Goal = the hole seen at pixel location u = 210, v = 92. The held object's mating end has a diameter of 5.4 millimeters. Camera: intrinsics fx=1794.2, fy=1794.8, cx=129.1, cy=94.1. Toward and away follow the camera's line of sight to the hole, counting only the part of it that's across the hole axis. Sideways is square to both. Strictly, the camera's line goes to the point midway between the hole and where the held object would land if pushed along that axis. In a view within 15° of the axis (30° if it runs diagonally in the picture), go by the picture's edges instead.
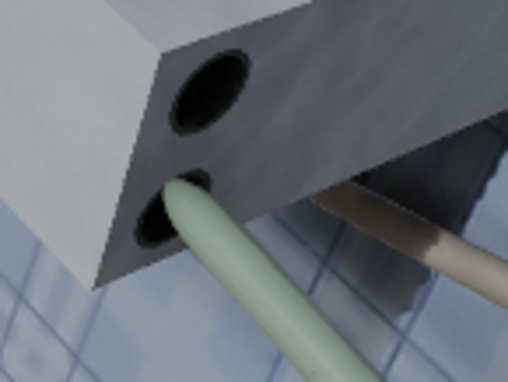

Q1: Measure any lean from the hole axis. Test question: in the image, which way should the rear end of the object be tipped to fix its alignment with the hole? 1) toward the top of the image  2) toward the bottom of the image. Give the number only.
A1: 1
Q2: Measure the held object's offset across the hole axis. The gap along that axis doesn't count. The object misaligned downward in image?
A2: Yes
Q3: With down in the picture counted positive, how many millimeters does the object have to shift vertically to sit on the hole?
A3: -9 mm
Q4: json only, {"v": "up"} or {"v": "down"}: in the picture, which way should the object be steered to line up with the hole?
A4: {"v": "up"}
